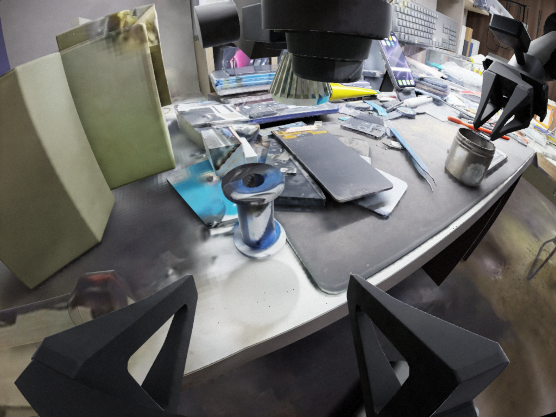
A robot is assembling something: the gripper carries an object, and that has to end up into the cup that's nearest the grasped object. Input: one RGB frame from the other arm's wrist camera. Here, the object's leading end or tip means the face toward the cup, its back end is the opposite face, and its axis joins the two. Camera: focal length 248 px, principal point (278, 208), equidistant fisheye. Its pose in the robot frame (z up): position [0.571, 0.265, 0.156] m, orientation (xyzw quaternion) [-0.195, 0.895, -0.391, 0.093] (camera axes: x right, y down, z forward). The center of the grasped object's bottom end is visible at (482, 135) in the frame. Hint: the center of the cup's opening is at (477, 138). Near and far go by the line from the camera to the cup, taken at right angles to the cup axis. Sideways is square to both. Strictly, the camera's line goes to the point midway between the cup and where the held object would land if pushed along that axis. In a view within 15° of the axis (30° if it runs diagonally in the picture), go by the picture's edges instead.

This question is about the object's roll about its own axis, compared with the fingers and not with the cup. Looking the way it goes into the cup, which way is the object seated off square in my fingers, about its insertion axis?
Counterclockwise

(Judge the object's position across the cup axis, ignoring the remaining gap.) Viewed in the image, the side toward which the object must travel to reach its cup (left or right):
Left

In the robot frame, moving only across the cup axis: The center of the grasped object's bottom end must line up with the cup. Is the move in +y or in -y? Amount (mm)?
Unclear from this view: probably between 2 mm -y and 10 mm +y. A closer look or another angle would help.

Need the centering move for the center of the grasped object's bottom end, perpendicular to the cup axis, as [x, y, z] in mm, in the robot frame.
[6.5, 2.3, 0.0]

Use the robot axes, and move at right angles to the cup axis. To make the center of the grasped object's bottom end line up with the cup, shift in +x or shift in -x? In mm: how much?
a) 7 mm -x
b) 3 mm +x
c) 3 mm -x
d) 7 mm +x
d

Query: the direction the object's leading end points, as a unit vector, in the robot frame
[-0.16, -0.15, -0.97]

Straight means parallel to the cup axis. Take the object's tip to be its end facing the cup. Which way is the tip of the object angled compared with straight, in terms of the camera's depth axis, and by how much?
Away from the camera, 12°

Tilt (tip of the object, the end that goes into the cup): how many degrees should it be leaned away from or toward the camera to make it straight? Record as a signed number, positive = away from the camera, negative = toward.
-12°

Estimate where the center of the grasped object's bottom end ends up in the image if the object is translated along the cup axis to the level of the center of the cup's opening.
(480, 139)
